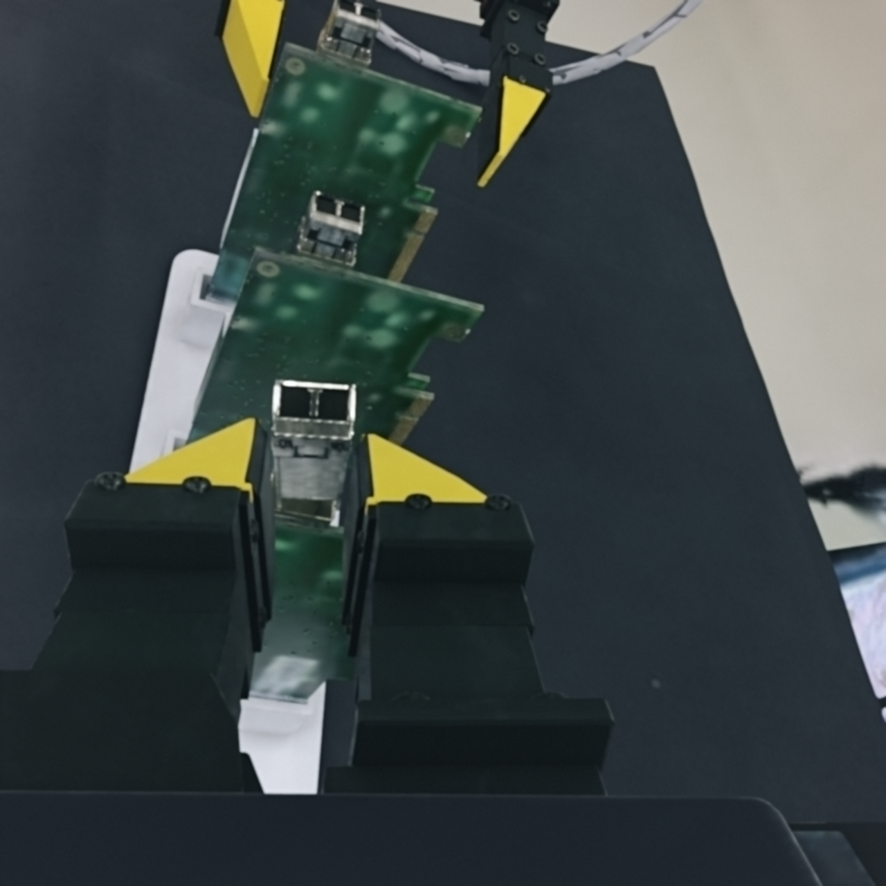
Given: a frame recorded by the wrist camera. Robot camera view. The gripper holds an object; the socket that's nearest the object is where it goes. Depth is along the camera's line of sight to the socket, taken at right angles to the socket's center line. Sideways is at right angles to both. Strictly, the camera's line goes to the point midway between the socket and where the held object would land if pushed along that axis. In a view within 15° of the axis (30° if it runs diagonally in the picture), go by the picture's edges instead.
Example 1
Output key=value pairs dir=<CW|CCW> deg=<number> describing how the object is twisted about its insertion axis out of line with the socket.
dir=CCW deg=2.9
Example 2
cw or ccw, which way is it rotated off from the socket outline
ccw
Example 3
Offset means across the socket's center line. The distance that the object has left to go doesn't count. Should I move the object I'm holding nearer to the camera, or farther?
I should move it farther.
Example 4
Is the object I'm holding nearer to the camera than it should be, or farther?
It's nearer than it should be.
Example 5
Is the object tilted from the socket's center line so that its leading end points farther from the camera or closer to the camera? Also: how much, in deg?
18.1° farther
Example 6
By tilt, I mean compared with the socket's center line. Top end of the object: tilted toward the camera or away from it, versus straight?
Toward
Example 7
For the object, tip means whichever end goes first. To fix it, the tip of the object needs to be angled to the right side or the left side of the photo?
It needs to be angled to the left side.
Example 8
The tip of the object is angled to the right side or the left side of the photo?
It is angled to the right side.
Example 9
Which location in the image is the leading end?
[309, 492]
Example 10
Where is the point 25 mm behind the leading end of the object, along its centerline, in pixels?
[311, 459]
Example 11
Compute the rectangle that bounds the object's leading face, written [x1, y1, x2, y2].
[276, 471, 341, 512]
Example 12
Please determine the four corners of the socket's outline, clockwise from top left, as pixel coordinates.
[274, 469], [334, 481], [331, 519], [269, 508]
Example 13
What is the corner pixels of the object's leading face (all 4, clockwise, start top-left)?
[279, 471], [341, 475], [339, 512], [276, 509]
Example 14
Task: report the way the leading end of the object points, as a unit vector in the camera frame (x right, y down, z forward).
[-0.14, 0.30, 0.94]
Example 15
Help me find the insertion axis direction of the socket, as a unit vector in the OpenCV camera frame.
[-0.37, 0.48, 0.79]
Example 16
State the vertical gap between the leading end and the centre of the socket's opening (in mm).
4
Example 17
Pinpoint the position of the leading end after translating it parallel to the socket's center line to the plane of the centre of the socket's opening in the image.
[304, 501]
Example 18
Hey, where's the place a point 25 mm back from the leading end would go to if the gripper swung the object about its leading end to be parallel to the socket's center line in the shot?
[343, 436]
